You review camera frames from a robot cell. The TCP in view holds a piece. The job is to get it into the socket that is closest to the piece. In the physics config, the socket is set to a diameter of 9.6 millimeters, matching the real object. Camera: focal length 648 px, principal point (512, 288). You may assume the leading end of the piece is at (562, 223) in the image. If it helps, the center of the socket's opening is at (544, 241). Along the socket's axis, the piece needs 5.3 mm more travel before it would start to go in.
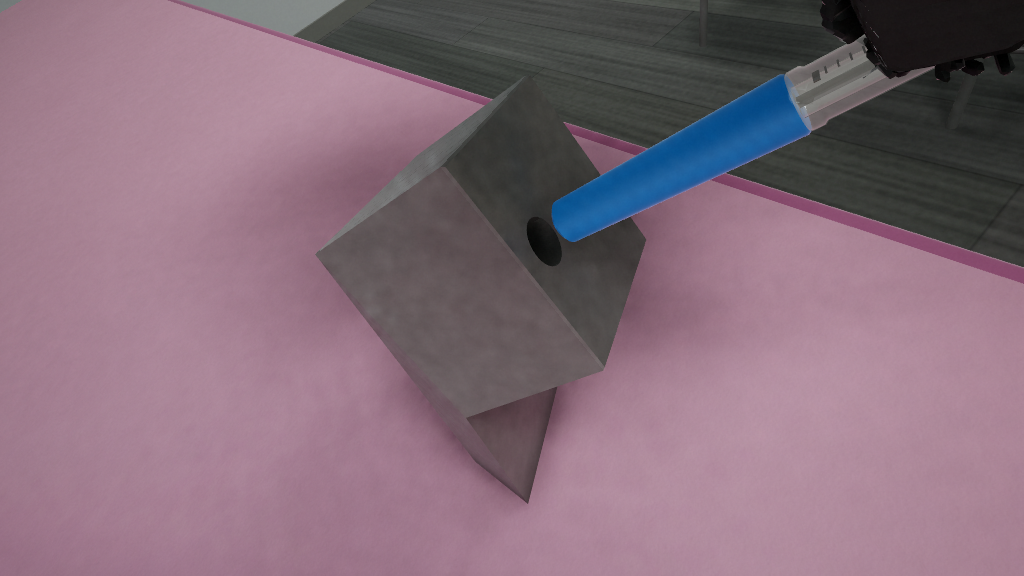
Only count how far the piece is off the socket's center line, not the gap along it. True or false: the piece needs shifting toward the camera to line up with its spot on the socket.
False

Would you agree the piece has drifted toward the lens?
Yes

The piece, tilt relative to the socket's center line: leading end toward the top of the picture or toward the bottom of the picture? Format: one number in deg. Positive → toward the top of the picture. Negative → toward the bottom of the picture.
0.8

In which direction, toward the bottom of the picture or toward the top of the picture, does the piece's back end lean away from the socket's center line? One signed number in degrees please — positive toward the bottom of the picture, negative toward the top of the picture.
0.8

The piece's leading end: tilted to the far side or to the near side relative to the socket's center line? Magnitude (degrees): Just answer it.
near side, 0.9°

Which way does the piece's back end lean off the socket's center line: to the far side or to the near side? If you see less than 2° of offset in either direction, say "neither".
neither
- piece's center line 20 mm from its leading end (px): (663, 171)
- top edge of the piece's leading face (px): (552, 202)
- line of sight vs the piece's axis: 61.6°
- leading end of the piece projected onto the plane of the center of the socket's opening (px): (539, 235)
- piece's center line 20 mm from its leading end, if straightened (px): (662, 170)
